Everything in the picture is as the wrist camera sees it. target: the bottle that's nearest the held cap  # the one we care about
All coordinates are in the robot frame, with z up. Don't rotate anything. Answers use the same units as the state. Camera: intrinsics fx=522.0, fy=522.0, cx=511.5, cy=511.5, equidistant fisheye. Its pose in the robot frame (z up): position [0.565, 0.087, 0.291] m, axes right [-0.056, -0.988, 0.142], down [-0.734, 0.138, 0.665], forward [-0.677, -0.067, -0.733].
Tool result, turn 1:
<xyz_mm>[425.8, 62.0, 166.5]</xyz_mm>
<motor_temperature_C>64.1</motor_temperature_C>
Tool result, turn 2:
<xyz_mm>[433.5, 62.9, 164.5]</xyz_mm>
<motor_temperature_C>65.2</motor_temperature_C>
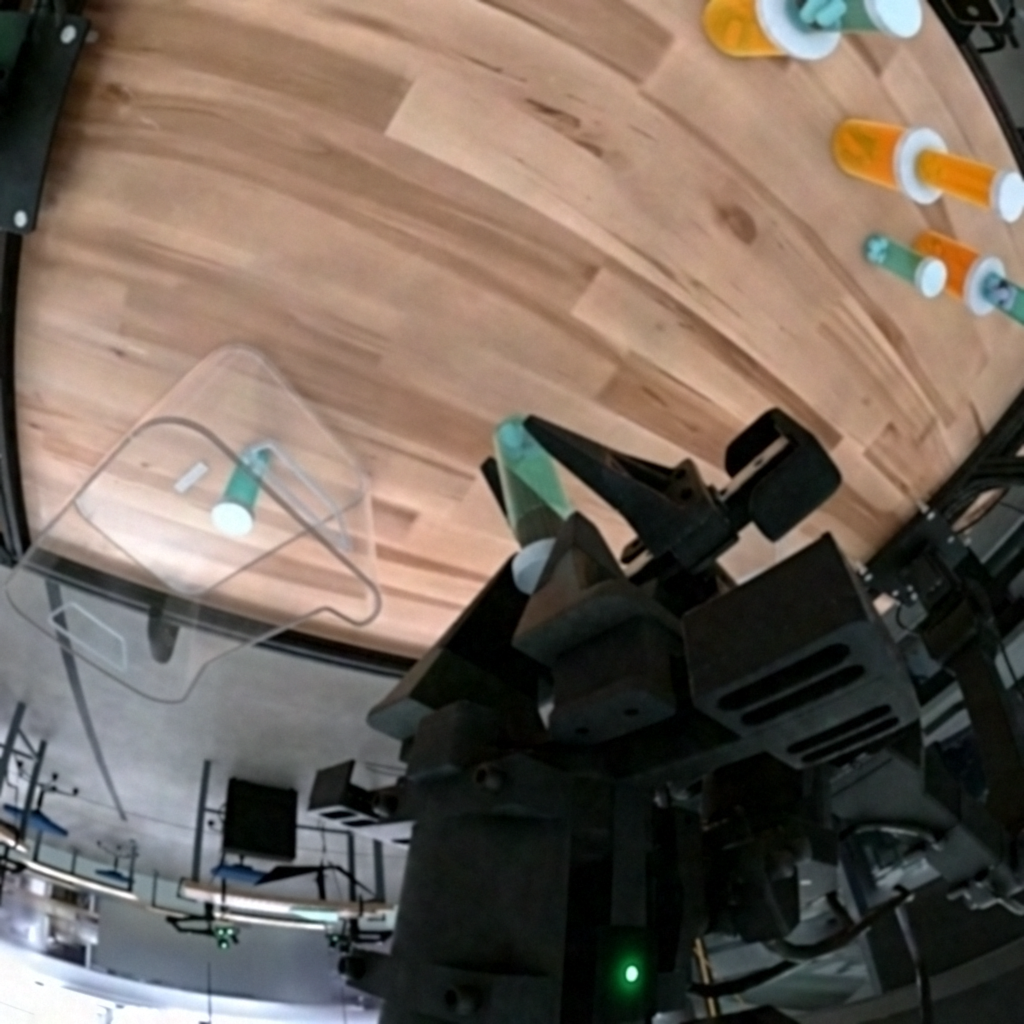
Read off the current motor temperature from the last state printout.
65.2 C
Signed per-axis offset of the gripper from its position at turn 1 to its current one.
[7.7, 0.9, -2.0]
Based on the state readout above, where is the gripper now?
[433.5, 62.9, 164.5]
